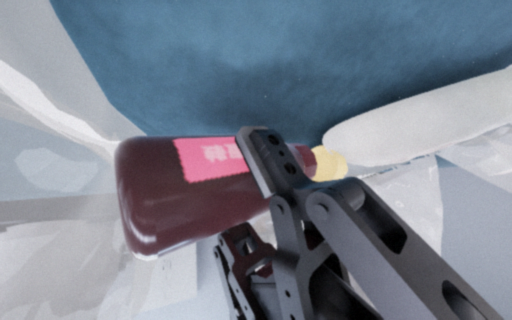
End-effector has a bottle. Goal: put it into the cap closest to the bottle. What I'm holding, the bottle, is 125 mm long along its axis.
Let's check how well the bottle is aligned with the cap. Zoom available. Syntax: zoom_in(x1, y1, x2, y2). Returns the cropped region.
zoom_in(140, 10, 400, 270)
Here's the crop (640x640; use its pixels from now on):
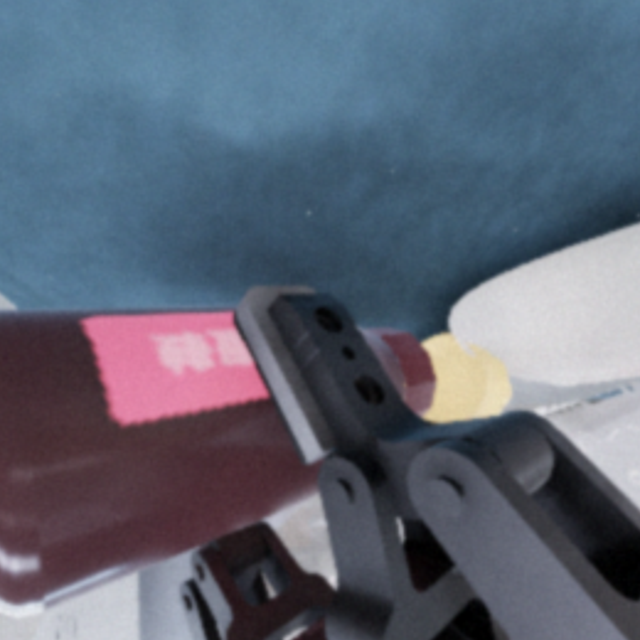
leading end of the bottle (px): (390, 378)
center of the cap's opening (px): (440, 381)
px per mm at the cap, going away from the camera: 2.0
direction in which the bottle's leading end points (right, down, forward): [0.78, -0.12, 0.62]
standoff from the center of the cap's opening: 40 mm
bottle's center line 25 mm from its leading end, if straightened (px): (338, 369)
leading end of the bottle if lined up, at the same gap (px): (375, 369)
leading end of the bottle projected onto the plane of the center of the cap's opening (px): (455, 389)
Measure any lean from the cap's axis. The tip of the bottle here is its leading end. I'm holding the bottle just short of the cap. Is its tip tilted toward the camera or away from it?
Away from the camera.
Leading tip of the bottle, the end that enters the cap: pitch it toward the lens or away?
Toward the lens
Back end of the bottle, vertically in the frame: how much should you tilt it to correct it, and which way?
13°, up
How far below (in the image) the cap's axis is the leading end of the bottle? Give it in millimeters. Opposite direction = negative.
2
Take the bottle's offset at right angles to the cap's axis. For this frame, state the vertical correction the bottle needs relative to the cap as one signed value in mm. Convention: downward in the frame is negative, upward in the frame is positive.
+2 mm
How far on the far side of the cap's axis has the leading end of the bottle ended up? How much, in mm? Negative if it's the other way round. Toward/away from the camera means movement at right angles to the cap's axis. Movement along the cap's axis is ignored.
-8
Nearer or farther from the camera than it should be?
nearer
